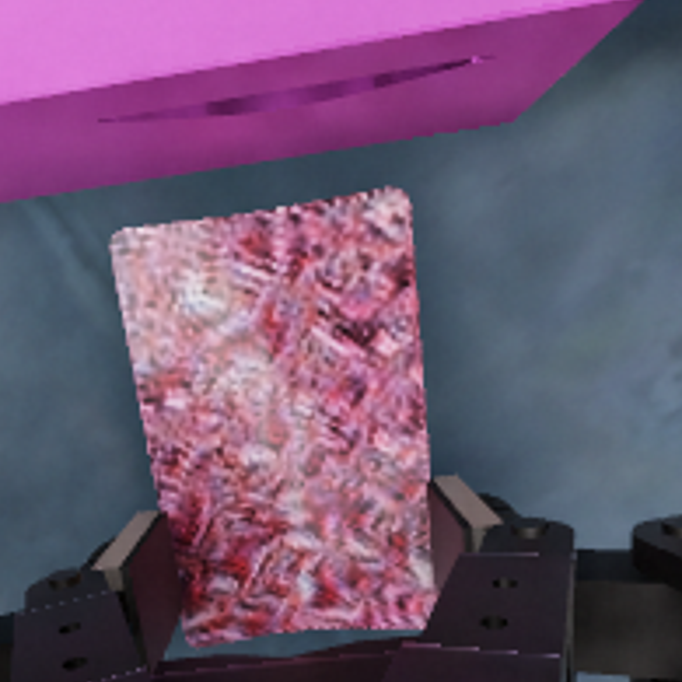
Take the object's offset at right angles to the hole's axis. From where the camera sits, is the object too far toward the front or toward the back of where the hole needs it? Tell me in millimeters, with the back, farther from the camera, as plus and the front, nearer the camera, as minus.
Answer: +21.5 mm
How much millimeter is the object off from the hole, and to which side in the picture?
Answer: 8.4 mm to the left
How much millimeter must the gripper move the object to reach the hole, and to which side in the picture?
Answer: 8.4 mm to the right
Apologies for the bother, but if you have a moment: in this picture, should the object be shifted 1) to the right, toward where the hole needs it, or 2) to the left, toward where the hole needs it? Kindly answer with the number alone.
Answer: 1
